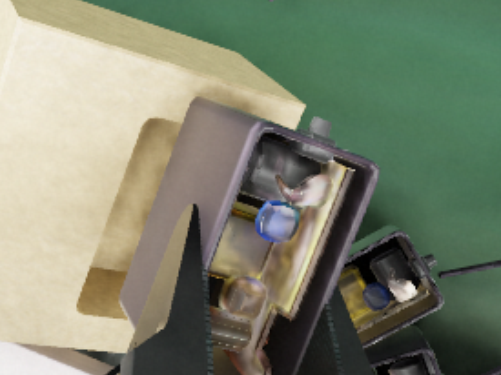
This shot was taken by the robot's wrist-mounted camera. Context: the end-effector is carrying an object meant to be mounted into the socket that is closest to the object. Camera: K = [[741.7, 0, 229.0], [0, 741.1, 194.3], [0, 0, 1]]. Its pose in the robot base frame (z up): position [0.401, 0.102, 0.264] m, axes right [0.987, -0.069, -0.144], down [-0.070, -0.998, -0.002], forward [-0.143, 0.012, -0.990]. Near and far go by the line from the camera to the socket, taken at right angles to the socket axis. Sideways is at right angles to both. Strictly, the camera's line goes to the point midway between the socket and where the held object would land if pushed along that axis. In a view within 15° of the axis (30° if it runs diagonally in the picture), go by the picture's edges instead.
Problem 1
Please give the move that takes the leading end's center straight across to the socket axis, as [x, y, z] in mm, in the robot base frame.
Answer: [-7.4, -6.7, 0.1]

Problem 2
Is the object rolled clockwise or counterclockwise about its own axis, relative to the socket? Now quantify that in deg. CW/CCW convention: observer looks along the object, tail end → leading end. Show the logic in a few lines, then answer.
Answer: Across its leading end, its midline runs from (167, 316) to (245, 111)
Matched to the socket, that would run from (173, 317) to (239, 109)
So it's rolled about 3° clockwise
=> Clockwise, 3°

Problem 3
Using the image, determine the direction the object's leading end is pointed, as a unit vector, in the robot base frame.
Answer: [-0.44, 0.27, -0.86]

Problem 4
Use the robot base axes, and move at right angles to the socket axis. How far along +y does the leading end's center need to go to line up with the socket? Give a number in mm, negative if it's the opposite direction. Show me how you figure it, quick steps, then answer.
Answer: Move right ≈ -9.6 mm, along [0.85, 0.49, -0.19]
Move to the far side ≈ 2.7 mm, along [0.28, -0.73, -0.62]
y: -9.6 × 0.49 + 2.7 × -0.73 = -6.7 mm
=> -6.7

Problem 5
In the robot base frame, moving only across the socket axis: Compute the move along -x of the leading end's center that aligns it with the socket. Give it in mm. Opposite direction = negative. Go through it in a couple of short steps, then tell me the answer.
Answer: Move right ≈ -9.6 mm, along [0.85, 0.49, -0.19]
Move to the far side ≈ 2.7 mm, along [0.28, -0.73, -0.62]
x: -9.6 × 0.85 + 2.7 × 0.28 = -7.4 mm
=> 7.4

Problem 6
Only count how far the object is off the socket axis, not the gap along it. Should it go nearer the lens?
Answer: No

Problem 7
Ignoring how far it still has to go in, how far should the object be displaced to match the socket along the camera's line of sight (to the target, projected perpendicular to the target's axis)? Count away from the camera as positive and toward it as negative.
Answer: +2.7 mm

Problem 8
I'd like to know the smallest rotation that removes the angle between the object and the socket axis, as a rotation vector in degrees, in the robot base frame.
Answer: [12, 3, -5]

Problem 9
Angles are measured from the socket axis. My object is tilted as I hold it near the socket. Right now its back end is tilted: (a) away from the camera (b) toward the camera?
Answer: b
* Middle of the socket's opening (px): (164, 229)
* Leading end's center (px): (205, 215)
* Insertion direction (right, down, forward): [-0.36, -0.44, 0.82]
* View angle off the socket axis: 34°
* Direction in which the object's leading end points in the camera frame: [-0.33, -0.23, 0.92]
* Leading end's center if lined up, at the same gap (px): (175, 247)
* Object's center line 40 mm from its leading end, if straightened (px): (280, 318)
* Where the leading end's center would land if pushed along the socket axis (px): (193, 198)
